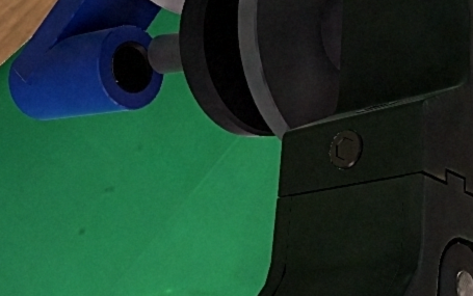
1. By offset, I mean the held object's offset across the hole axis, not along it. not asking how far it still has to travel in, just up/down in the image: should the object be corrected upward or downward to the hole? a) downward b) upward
a
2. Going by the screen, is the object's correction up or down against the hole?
The correction is down on the screen.
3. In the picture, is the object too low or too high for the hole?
It's too high in the picture.
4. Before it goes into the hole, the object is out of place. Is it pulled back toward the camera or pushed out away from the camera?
Pushed out
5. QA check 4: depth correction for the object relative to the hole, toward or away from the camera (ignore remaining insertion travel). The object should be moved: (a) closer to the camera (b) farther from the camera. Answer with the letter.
a
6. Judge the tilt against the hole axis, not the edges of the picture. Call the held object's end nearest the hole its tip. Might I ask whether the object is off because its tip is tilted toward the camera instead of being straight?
No
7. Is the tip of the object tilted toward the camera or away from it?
away
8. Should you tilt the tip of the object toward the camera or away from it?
toward
